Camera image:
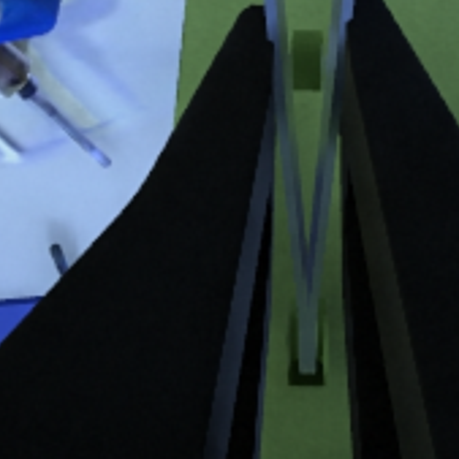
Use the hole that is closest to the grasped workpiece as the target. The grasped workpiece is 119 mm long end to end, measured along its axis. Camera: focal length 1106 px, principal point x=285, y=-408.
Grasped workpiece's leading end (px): x=307, y=352
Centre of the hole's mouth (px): x=307, y=340
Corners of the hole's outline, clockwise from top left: x=286, y=297, x=328, y=297, x=329, y=386, x=285, y=385
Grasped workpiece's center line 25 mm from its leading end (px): x=307, y=247
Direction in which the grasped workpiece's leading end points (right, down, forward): [0.01, 0.84, 0.54]
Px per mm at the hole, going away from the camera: 9.0
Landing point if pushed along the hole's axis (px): x=307, y=354
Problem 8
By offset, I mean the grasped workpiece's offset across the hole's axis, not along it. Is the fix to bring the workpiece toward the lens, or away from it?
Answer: Away from the lens, 1.6 mm.
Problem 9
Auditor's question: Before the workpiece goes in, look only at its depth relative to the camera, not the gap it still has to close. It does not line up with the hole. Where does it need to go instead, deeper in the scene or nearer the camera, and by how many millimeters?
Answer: Deeper in the scene, 1.6 mm
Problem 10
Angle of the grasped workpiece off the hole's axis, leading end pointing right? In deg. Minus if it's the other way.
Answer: +0.6
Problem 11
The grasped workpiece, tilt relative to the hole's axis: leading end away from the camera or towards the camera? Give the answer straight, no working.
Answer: Towards
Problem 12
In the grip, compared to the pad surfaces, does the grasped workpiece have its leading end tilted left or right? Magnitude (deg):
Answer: 0.7 deg right
